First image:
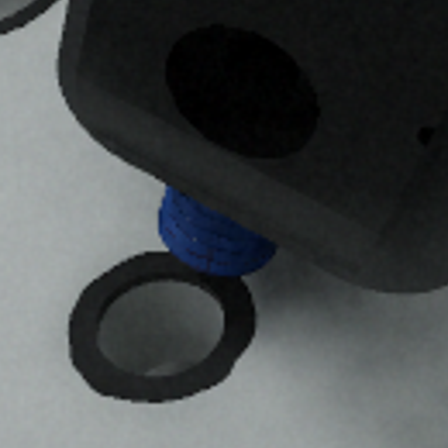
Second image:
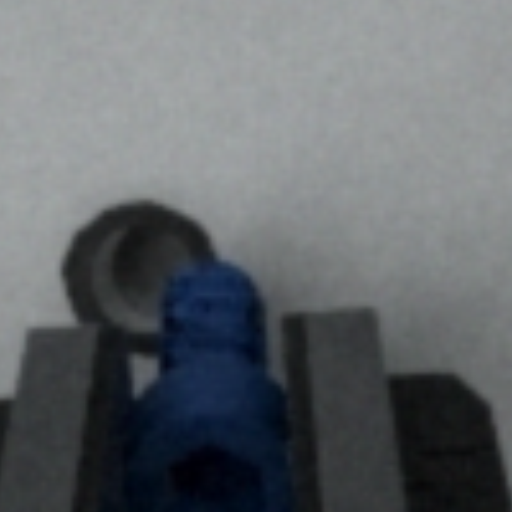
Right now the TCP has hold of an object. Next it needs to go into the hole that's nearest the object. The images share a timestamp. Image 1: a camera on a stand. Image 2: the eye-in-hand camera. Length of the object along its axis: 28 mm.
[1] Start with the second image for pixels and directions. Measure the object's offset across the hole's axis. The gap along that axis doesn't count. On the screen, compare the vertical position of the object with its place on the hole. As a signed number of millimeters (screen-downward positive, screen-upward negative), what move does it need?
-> -1.8 mm
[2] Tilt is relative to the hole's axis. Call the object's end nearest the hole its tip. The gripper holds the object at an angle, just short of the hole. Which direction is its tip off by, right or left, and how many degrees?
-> Left, 7.5 degrees
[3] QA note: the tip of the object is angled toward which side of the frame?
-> Left
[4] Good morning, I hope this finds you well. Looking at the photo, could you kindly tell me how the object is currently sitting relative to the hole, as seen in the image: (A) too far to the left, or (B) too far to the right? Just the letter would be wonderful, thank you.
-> B
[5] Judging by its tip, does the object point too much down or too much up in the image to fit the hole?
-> up
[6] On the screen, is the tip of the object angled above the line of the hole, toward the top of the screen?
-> Yes
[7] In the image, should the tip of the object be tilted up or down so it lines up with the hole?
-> down
